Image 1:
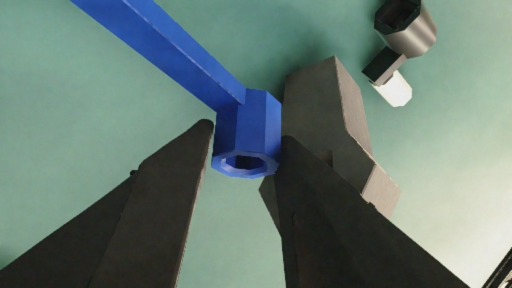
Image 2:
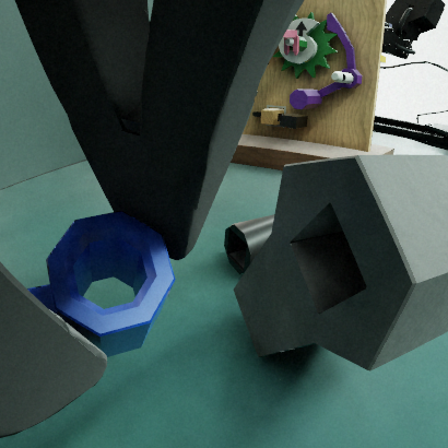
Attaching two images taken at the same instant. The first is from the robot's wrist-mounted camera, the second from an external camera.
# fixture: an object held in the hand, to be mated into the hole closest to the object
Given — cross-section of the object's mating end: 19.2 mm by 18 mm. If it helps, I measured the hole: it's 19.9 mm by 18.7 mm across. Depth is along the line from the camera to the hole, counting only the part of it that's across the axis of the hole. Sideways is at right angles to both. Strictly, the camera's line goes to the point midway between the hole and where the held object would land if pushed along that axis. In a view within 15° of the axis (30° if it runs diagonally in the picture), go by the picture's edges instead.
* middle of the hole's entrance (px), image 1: (310, 178)
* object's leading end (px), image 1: (264, 146)
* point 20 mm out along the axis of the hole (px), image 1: (281, 157)
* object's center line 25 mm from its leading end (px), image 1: (208, 108)
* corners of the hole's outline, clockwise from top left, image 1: (289, 160), (332, 149), (334, 199), (289, 207)
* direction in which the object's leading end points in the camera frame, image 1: [0.58, 0.39, 0.71]
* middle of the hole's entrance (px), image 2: (324, 262)
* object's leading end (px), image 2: (160, 278)
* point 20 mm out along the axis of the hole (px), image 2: (239, 284)
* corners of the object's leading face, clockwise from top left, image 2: (160, 224), (178, 288), (161, 321), (147, 271)
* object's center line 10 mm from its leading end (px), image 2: (103, 292)
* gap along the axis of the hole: 35.0 mm
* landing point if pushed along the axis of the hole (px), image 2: (325, 239)
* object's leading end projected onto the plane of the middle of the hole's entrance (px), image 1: (319, 185)
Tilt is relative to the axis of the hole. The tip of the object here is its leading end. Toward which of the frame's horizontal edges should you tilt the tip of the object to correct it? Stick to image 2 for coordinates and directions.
Toward the top edge
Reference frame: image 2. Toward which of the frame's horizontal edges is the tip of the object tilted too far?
Toward the bottom edge
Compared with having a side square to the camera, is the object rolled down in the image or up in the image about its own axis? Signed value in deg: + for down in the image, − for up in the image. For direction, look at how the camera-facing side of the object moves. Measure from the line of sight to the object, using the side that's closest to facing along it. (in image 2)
-18
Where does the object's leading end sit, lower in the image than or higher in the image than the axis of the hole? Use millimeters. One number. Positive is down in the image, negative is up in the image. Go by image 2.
-4.7
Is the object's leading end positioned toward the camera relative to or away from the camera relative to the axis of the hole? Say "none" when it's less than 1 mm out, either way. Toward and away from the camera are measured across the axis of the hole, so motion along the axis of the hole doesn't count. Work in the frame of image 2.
toward
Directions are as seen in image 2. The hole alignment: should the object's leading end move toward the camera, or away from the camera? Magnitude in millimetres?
2.6 mm away
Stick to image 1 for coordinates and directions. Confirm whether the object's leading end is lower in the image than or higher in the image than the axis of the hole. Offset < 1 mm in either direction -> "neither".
neither
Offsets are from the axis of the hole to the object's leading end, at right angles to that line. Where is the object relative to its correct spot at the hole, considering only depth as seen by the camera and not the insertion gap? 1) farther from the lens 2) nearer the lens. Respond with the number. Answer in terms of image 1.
2
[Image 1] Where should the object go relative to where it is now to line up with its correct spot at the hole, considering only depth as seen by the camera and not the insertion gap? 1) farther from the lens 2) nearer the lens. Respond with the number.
1
